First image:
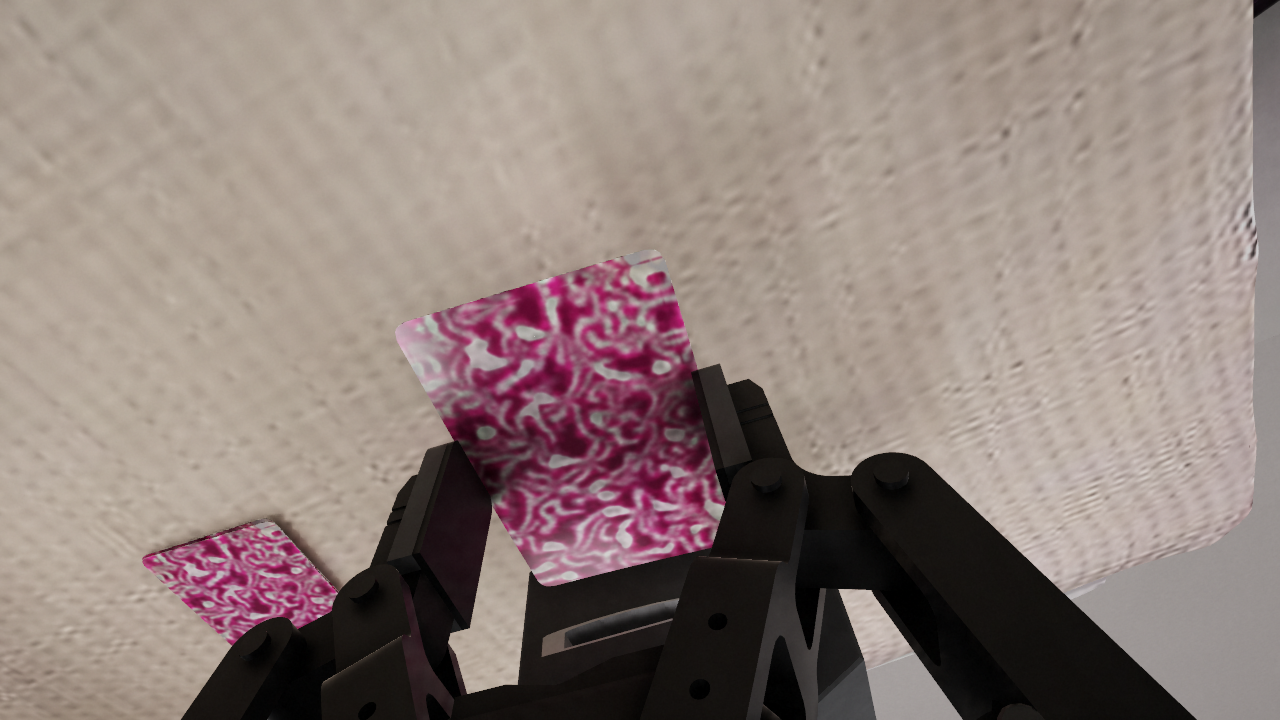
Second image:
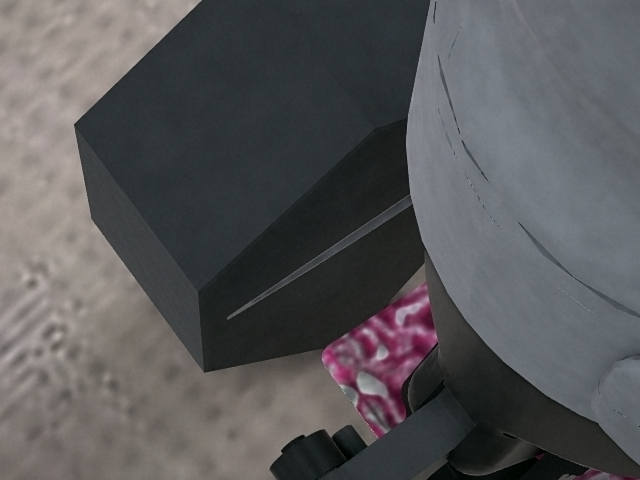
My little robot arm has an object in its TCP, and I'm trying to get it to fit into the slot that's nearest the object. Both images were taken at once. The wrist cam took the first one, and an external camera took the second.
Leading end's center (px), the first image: [644, 563]
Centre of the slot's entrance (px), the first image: [671, 608]
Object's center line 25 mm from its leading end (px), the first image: [615, 500]
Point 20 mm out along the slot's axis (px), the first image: [651, 563]
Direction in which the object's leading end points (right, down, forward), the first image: [0.29, 0.80, 0.53]
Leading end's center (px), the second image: [418, 286]
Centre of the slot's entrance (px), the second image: [364, 230]
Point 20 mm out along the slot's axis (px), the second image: [416, 296]
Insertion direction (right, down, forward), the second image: [-0.58, -0.75, 0.30]
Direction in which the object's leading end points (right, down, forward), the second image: [-0.58, -0.76, 0.30]
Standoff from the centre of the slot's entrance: 17.6 mm
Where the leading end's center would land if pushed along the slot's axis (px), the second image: [373, 228]
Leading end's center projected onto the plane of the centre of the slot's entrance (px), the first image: [661, 602]
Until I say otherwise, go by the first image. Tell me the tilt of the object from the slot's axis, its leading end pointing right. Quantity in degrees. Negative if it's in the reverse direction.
-1
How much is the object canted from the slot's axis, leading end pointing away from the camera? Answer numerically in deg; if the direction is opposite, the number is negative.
0
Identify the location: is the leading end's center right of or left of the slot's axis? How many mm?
1.9 mm left
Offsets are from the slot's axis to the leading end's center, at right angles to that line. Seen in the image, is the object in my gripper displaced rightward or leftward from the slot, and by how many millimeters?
Leftward, 1.9 mm
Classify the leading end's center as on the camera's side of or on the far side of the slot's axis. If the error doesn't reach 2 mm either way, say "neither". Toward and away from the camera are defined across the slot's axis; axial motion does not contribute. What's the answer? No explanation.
Far side
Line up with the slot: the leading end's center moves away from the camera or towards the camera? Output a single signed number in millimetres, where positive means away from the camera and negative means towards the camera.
-3.4
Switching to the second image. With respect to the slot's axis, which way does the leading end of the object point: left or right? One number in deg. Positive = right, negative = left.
1
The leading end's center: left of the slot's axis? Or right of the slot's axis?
Right
